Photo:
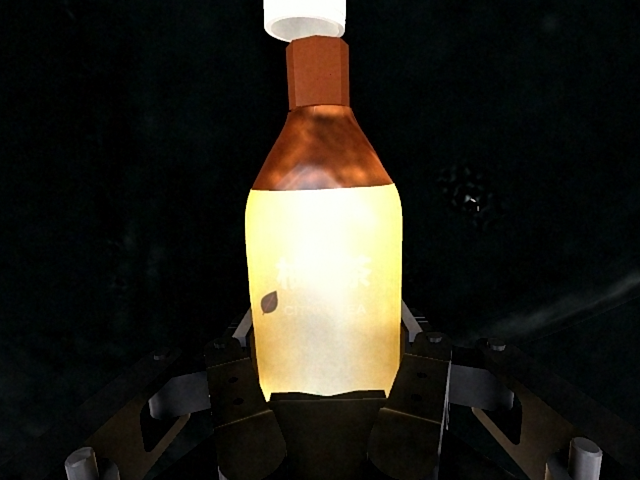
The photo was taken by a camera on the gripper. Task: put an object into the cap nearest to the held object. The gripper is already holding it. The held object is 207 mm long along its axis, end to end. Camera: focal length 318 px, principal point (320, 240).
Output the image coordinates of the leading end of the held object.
(317, 46)

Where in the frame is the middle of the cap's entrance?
(304, 30)

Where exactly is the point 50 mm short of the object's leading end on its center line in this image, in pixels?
(322, 182)

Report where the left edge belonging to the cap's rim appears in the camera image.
(270, 29)

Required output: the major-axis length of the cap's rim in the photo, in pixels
68 px

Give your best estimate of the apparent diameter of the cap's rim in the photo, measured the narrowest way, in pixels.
25 px

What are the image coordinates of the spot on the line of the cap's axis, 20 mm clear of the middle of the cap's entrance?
(304, 90)

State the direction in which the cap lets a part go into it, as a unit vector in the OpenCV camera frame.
[0.02, -0.96, -0.26]

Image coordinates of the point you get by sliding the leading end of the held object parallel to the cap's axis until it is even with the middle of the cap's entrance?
(317, 33)

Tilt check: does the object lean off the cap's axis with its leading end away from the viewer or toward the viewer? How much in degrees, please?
away, 1 degree

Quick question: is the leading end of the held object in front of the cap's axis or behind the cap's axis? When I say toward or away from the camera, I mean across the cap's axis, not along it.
behind

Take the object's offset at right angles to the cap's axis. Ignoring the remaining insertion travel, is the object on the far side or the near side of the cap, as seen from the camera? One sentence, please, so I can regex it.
It is on the far side.

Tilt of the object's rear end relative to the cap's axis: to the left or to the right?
right
